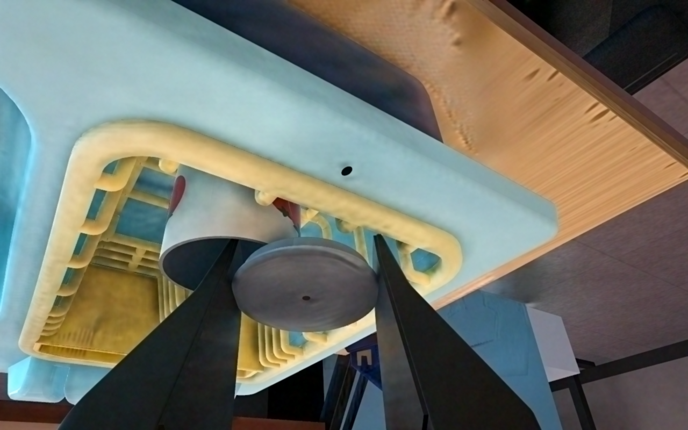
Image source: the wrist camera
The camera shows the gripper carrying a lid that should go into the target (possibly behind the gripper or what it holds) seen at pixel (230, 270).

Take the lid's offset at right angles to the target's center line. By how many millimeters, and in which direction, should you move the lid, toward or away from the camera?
4.4 mm away from the camera

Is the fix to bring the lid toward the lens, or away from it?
Away from the lens, 4.4 mm.

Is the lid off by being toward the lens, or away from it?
Toward the lens, 4.4 mm.

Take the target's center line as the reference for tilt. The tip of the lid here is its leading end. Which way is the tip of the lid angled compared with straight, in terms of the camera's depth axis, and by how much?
Away from the camera, 8°

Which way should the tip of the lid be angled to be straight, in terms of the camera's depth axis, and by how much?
Toward the camera, 8°

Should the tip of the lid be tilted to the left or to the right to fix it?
The tip should be tilted to the left.

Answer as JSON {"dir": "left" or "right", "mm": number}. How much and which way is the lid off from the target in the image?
{"dir": "right", "mm": 24.5}

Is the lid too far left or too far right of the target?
right

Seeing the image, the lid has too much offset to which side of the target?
The right
